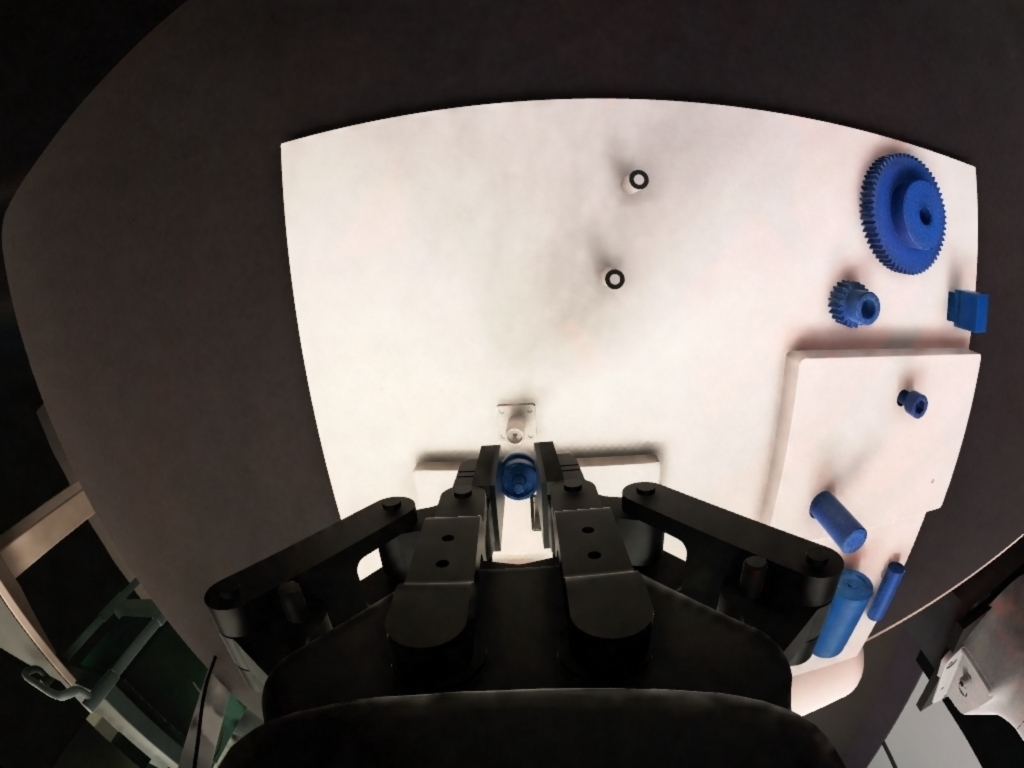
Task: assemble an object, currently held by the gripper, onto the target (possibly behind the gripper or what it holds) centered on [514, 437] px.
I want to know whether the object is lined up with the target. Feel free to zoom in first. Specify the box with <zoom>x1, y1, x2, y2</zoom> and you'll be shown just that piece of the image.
<zoom>450, 380, 600, 530</zoom>
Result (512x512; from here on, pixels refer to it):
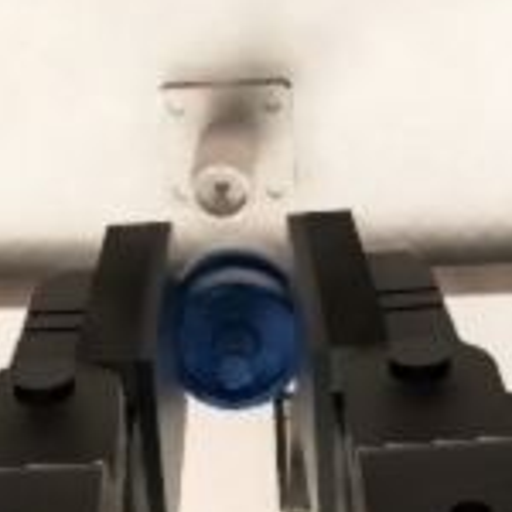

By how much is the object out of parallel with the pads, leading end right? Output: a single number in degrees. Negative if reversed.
0

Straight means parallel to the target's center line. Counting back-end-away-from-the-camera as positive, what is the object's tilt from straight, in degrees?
-14 degrees

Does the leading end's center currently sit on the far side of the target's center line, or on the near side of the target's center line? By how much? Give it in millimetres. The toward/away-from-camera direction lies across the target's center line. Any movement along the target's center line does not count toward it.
1.9 mm to the far side

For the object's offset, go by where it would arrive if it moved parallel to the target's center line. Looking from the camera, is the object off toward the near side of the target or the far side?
Far side
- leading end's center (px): (236, 306)
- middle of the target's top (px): (221, 194)
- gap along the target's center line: 24.5 mm
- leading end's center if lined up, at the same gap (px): (208, 288)
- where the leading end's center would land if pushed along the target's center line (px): (245, 211)
